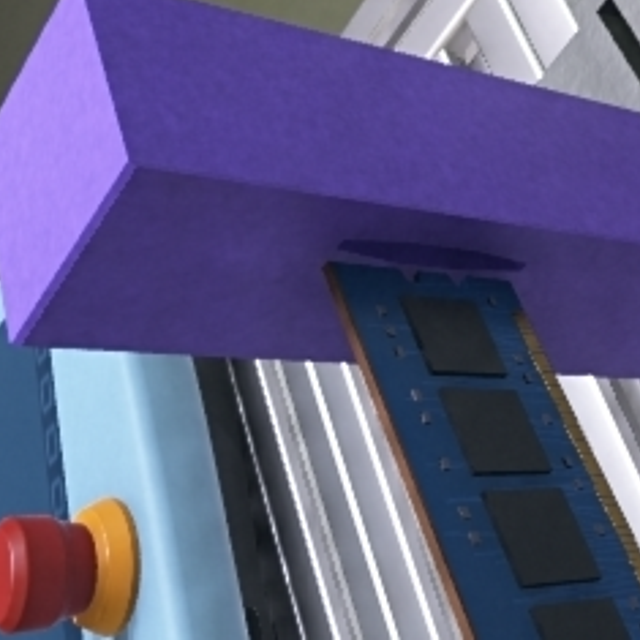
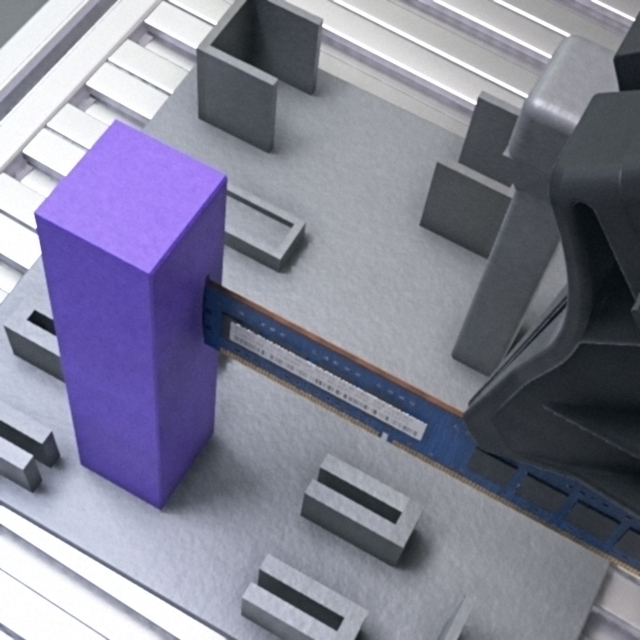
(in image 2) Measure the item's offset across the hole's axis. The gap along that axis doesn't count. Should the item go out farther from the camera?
Yes
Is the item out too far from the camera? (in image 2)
No
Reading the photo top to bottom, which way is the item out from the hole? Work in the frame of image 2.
Toward the bottom
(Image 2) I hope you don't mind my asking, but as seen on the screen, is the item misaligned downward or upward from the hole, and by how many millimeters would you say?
Downward, 1.1 mm
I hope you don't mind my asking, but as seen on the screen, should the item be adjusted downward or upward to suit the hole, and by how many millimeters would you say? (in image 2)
Upward, 1.1 mm
